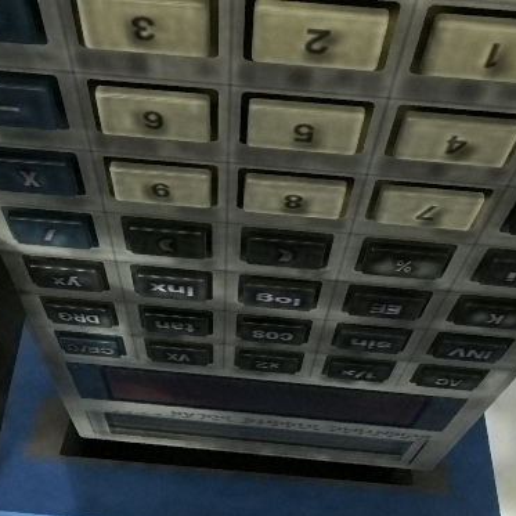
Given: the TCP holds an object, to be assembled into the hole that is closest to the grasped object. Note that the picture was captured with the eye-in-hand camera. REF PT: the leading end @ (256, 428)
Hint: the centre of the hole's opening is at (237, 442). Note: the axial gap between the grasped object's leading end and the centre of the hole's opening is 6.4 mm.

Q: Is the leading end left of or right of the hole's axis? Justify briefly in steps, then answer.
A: Leading end at (256, 428), hole at (237, 442)
Gap along the axis ≈ 6.4 mm
Pushed straight in, it lands at (254, 445)
Its miss has a component of 16.7 px right
Scale that way ≈ 4.81 px/mm
Offset = 16.7 / 4.81 = 3.5 mm
So: Right
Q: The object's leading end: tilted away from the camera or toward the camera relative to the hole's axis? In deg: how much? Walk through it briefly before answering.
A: If it were straight, the object would be seen about 34° from end-on
It's seen about 18° from end-on
Its rear end leans 34 - 18 = 16° toward the camera, so its leading end points away from the camera
So: 16° away
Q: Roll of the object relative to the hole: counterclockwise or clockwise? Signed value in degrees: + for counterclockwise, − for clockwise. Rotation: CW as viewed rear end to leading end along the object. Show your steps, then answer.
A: Across its leading end, its midline runs from (84, 411) to (431, 445)
Matched to the hole, that would run from (84, 414) to (431, 442)
So it's rolled about 1° clockwise
So: -1
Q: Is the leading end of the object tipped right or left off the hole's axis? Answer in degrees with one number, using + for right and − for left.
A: 0
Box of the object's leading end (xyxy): [80, 386, 431, 471]
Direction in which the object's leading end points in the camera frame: [-0.01, 0.42, 0.91]
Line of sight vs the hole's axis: 32°
